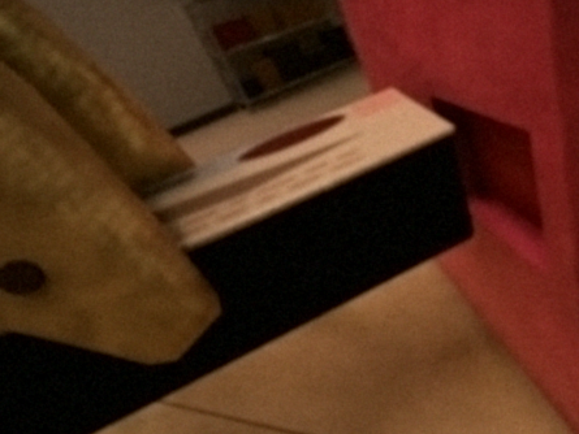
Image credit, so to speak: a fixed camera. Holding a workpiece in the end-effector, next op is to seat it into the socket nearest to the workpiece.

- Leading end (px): [433, 157]
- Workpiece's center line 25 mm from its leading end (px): [364, 188]
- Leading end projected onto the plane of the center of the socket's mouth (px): [452, 148]
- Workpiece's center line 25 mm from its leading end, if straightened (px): [365, 188]
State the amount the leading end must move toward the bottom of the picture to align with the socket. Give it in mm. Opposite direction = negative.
13
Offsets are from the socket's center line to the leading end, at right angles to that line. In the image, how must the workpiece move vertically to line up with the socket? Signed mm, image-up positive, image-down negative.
-13 mm
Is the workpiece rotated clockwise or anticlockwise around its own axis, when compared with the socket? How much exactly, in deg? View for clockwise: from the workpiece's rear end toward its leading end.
4° clockwise
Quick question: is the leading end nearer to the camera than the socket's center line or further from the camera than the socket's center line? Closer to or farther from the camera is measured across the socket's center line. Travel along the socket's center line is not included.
Further
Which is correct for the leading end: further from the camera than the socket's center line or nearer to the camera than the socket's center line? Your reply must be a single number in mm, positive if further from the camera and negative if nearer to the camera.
14
